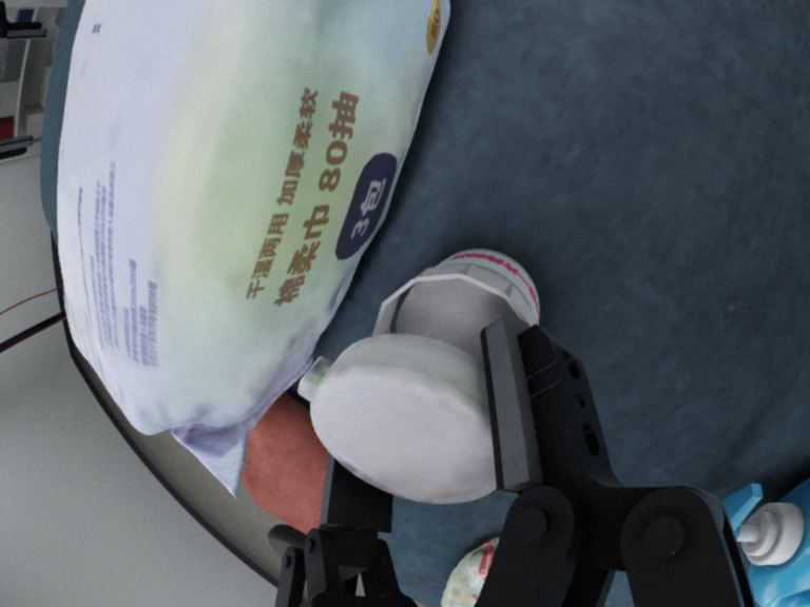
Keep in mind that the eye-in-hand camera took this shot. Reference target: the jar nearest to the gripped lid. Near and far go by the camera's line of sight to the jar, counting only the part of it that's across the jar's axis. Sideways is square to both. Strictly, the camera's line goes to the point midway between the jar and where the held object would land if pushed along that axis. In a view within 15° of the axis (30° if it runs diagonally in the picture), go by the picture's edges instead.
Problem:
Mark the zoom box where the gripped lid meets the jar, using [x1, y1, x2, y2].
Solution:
[270, 150, 680, 560]
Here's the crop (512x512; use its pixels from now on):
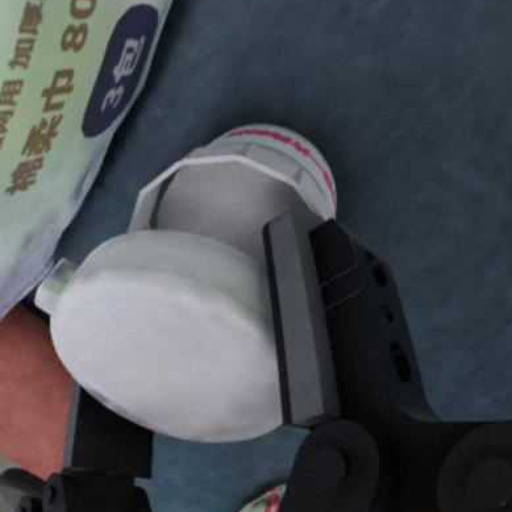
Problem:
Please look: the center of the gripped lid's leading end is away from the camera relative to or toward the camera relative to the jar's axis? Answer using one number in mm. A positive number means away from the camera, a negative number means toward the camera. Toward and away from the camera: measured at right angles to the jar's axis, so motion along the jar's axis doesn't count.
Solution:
10
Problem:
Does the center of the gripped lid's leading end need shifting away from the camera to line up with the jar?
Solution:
No
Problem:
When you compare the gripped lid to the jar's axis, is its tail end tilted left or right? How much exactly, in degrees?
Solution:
7 deg right
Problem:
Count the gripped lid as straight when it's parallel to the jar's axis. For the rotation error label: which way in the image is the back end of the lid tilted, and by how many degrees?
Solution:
Right, 7°
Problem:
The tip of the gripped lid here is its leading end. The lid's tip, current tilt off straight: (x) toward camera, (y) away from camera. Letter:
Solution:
x
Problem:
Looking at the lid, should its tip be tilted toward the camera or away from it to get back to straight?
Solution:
away
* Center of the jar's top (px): (225, 261)
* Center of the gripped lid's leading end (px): (186, 328)
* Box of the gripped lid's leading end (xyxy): [78, 228, 309, 397]
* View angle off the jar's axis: 33 deg
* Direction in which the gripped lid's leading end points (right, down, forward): [0.32, -0.50, 0.80]
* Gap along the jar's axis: 15 mm
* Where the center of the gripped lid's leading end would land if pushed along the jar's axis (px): (208, 292)
